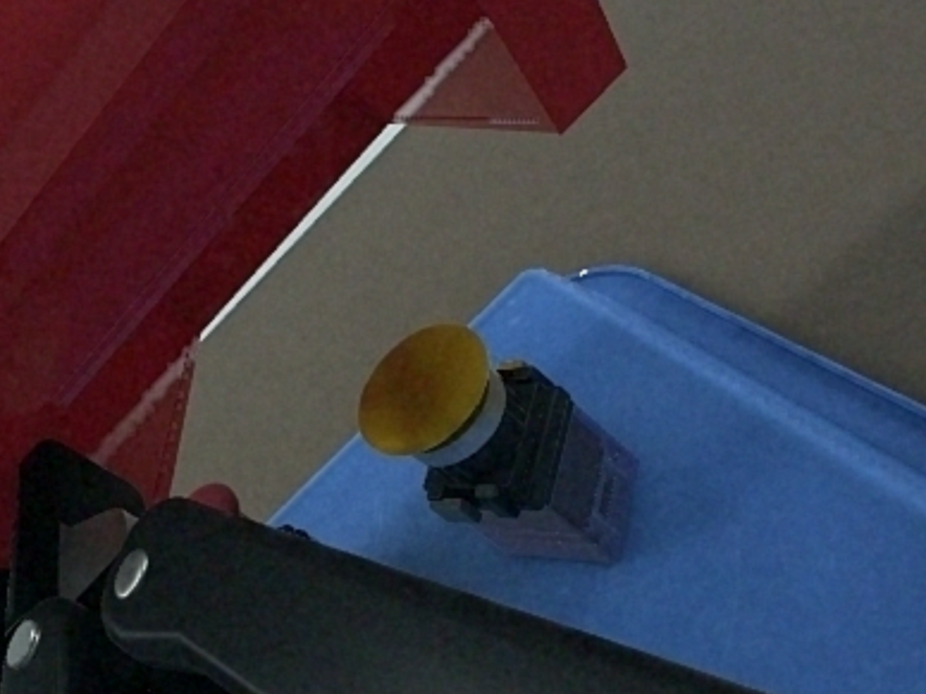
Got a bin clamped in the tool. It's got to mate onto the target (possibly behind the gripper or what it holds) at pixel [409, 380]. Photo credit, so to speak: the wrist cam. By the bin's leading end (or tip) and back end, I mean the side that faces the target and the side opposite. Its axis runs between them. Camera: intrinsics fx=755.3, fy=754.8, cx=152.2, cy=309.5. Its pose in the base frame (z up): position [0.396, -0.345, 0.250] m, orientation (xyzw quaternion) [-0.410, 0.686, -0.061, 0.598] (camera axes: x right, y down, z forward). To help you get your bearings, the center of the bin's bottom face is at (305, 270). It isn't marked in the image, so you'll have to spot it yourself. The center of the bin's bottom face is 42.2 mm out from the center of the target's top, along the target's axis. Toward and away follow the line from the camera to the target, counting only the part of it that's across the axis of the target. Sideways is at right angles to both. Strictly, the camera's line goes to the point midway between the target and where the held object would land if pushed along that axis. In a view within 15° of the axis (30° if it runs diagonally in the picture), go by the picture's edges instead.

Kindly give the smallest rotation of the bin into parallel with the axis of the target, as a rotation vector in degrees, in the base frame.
[2, -12, 0]

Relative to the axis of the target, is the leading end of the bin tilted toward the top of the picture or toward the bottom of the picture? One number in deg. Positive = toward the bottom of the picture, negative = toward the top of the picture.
1

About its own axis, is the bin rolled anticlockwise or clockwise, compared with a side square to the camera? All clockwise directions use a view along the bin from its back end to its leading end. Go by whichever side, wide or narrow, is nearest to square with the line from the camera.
Clockwise

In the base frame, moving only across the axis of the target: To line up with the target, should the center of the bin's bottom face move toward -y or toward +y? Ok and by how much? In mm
5 mm +y

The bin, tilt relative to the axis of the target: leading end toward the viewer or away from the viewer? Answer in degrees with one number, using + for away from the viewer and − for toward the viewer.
-12

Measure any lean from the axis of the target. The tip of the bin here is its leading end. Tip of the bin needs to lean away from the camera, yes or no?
Yes

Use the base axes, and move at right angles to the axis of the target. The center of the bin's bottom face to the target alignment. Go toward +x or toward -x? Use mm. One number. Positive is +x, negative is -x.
-1

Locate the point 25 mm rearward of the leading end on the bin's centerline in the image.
(227, 204)

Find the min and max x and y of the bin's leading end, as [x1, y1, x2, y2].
[117, 66, 632, 591]

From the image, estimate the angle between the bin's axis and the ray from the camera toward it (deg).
79

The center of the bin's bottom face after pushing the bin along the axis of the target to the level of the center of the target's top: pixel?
(422, 366)
